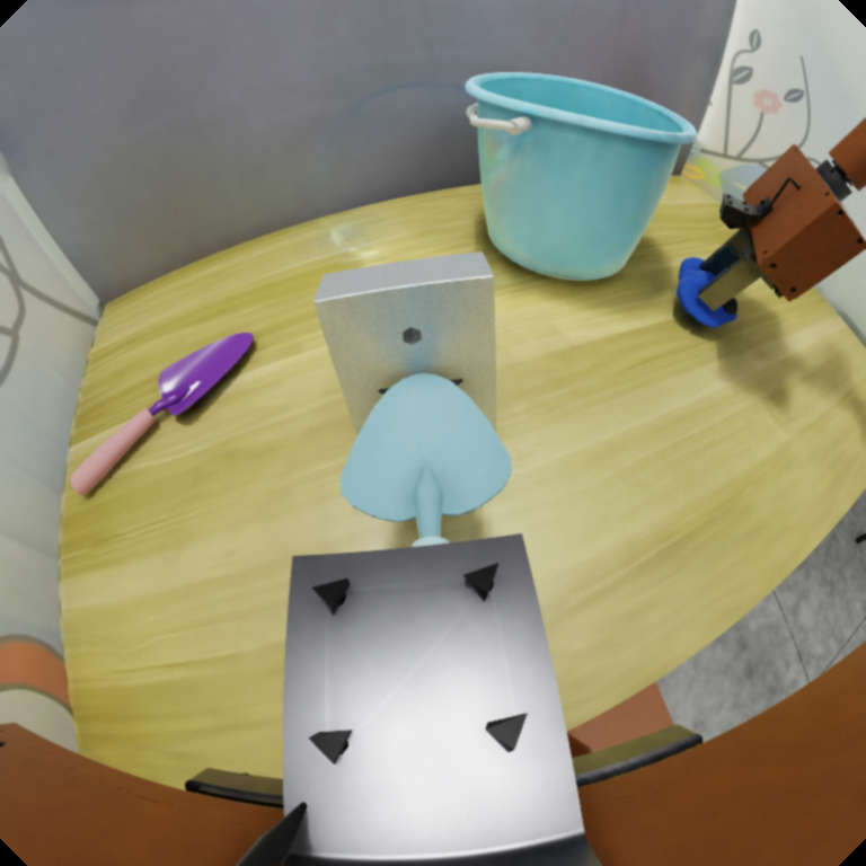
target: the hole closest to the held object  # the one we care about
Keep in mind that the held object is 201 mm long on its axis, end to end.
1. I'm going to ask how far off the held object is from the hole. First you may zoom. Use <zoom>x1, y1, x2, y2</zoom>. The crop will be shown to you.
<zoom>280, 310, 580, 610</zoom>
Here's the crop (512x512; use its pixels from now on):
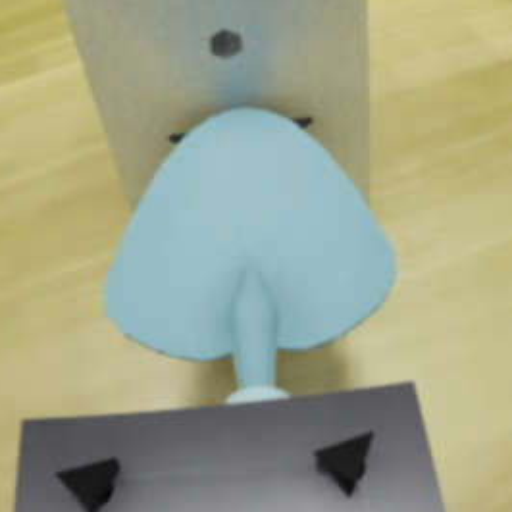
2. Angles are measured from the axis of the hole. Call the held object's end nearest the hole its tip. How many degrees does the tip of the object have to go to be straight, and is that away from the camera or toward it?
2°, away from the camera
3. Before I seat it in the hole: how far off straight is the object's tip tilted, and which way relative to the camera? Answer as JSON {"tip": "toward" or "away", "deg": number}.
{"tip": "toward", "deg": 2}
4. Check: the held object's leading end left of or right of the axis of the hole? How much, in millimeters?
Left, 1 mm
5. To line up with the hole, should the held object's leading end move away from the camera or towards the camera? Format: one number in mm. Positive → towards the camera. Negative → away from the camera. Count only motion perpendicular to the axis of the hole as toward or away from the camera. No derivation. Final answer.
-12
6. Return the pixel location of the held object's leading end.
[237, 110]
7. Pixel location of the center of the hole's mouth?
[241, 138]
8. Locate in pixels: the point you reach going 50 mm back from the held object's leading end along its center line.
[247, 228]
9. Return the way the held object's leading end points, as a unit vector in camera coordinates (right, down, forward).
[-0.07, -0.73, 0.68]
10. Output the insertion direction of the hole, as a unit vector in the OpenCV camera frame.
[-0.06, -0.72, 0.70]
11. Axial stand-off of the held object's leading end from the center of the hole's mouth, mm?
0 mm
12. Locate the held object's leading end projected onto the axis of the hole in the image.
[241, 139]
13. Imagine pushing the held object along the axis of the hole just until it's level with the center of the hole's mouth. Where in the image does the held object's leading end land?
[237, 109]
